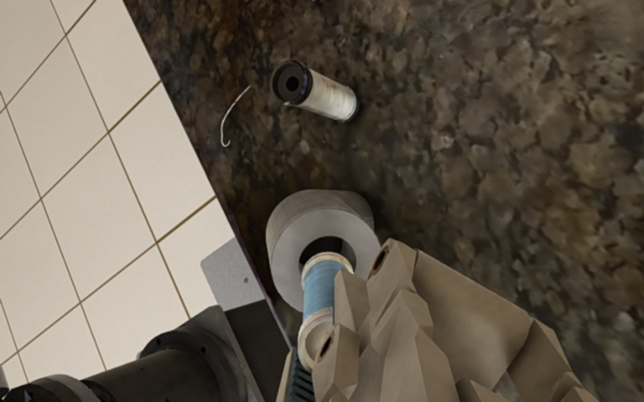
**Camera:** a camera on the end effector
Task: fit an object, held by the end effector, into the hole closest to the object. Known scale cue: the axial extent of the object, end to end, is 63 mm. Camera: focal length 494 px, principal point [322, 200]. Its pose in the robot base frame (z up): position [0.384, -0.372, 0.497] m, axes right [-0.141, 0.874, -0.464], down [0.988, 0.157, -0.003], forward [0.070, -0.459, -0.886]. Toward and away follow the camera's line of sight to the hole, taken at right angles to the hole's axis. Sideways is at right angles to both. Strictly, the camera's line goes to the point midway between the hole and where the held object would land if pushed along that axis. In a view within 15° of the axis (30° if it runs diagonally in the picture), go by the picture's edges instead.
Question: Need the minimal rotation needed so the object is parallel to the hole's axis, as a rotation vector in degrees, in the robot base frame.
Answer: [-8, -1, 1]
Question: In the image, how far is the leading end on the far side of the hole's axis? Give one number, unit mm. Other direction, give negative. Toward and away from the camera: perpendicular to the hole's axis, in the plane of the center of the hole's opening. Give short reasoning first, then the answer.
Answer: Leading end at [327, 275], hole at [327, 263]
Gap along the axis ≈ 1.5 mm
Pushed straight in, it lands at [326, 274]
Its miss has a component of 9.1 px to the far side
Scale that way ≈ 2.37 px/mm
Offset = 9.1 / 2.37 = 3.8 mm
Answer: 3.8
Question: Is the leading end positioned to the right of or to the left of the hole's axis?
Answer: left
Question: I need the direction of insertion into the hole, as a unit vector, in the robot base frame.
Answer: [-0.08, -0.61, -0.79]
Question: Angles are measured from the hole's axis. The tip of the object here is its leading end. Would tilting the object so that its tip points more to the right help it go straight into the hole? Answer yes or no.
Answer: no
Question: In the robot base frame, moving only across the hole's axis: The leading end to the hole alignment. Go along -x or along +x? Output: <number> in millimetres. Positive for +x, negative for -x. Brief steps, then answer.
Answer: Move right ≈ 2.3 mm, along [-0.58, 0.68, -0.46]
Move to the far side ≈ -3.9 mm, along [0.81, 0.42, -0.41]
x: 2.3 × -0.58 + -3.9 × 0.81 = -4.5 mm
Answer: -4.5
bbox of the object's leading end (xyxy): [301, 251, 353, 299]
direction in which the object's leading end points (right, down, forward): [-0.02, -0.18, 0.98]
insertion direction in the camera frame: [-0.15, -0.18, 0.97]
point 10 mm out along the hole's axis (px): [332, 271]
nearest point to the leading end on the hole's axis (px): [328, 264]
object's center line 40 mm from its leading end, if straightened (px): [347, 316]
